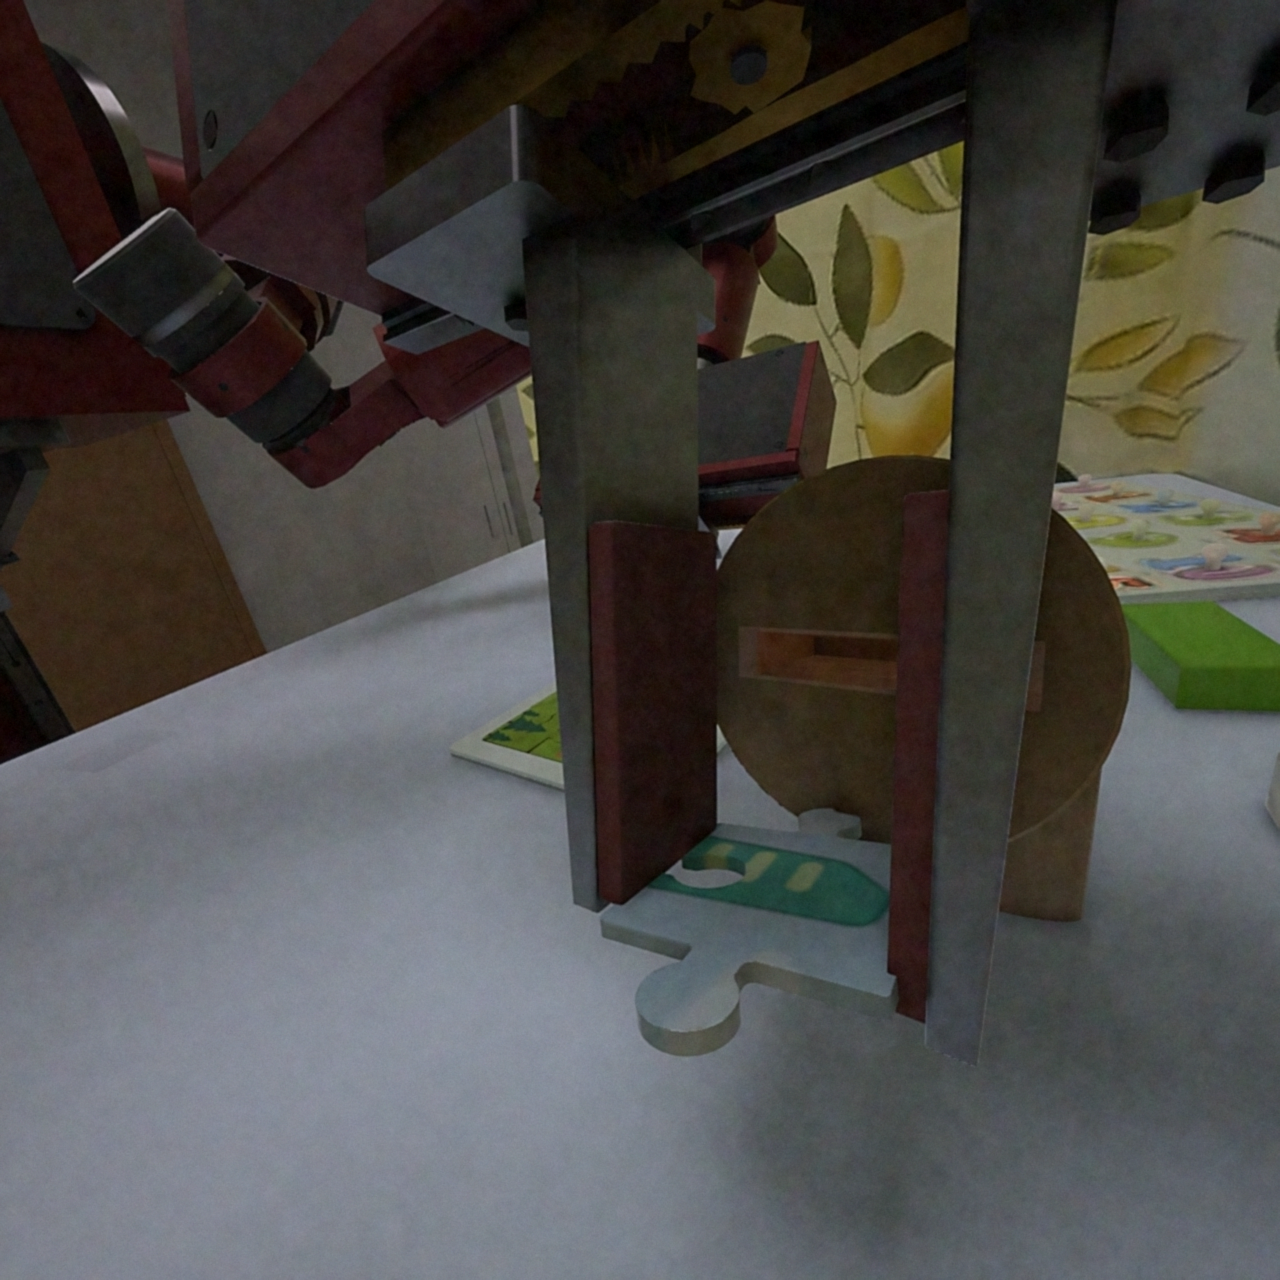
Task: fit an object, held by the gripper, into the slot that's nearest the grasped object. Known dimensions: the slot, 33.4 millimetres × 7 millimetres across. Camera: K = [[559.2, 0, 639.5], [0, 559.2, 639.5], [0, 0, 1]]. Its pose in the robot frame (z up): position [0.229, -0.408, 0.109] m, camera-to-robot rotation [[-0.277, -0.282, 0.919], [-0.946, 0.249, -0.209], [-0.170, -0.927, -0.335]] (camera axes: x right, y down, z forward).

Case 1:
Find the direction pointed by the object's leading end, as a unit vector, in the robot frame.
[0.63, -0.72, -0.29]
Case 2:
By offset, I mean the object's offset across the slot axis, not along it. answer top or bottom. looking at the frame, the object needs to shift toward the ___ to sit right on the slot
top
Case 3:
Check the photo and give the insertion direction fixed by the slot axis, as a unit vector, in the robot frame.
[0.56, -0.78, -0.26]
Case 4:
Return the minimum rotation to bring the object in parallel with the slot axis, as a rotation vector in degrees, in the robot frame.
[-3, 0, -5]
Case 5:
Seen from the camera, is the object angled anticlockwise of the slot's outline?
Yes
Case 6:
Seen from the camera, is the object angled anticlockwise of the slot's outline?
Yes
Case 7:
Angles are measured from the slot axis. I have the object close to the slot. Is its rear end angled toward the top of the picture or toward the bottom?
Top
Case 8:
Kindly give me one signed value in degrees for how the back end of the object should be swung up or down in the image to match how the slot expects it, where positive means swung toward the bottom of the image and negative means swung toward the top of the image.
+2°
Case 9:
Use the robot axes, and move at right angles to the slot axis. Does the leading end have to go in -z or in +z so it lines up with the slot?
+z
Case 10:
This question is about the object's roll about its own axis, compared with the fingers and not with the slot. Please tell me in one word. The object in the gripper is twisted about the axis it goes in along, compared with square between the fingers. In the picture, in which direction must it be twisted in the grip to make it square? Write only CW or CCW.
CW
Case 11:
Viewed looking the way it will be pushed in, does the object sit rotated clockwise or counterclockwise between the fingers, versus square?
counterclockwise
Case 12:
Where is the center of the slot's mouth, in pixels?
[866, 662]
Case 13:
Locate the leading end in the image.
[837, 815]
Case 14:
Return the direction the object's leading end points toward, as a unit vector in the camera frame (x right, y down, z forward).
[0.56, -0.08, 0.82]
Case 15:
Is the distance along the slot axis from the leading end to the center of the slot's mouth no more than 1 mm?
Yes
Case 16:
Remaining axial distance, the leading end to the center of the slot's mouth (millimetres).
0.4 mm
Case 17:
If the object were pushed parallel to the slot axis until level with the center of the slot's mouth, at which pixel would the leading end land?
[838, 814]
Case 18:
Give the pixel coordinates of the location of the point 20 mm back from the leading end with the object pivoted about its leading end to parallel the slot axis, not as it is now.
[777, 874]
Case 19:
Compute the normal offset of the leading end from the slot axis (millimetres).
23.3
